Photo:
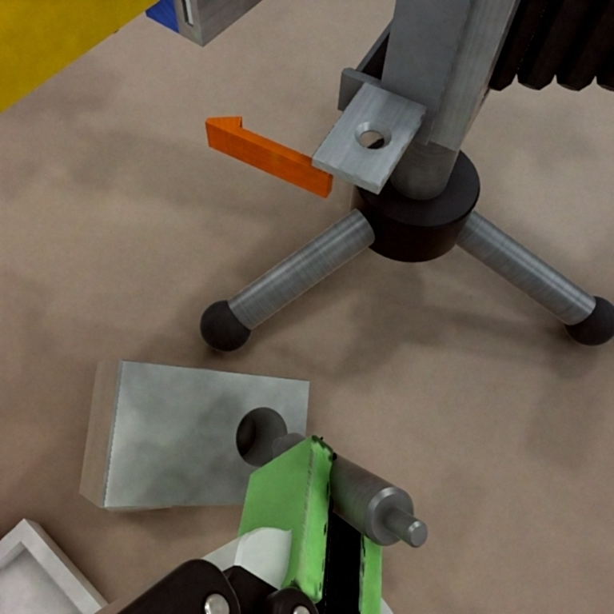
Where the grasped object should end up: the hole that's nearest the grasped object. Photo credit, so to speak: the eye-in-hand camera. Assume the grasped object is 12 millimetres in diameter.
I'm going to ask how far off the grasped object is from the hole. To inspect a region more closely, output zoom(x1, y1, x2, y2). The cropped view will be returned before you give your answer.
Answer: zoom(180, 320, 390, 530)
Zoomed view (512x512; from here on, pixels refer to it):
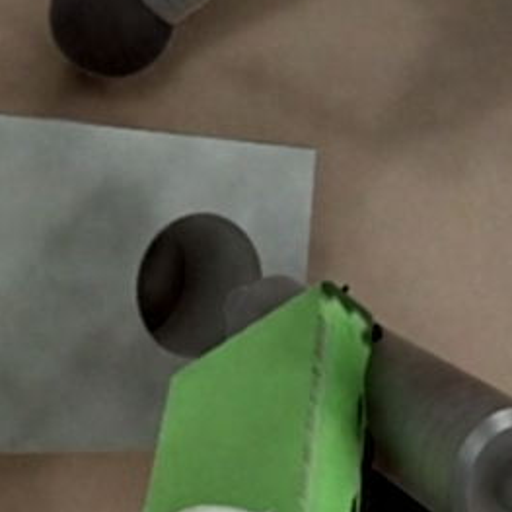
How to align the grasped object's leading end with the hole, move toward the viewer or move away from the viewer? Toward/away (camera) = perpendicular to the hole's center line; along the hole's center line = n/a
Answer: toward
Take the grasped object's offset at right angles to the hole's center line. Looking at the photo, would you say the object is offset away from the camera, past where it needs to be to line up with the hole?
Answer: Yes
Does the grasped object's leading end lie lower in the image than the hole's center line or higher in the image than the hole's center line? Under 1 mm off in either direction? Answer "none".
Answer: lower
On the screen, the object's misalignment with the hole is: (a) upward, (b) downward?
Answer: (b) downward
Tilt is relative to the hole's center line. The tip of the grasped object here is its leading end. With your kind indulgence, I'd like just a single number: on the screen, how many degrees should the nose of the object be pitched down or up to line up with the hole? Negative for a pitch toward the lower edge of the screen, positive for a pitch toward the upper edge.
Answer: -9.9°
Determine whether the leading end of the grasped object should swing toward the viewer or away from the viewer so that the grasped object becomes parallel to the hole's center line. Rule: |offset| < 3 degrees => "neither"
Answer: toward
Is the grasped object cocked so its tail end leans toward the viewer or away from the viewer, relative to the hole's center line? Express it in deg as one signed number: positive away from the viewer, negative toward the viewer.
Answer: -5.7
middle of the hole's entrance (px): (201, 285)
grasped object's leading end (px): (241, 305)
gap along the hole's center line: 7 mm
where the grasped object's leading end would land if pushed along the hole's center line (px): (214, 300)
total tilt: 11.4 degrees
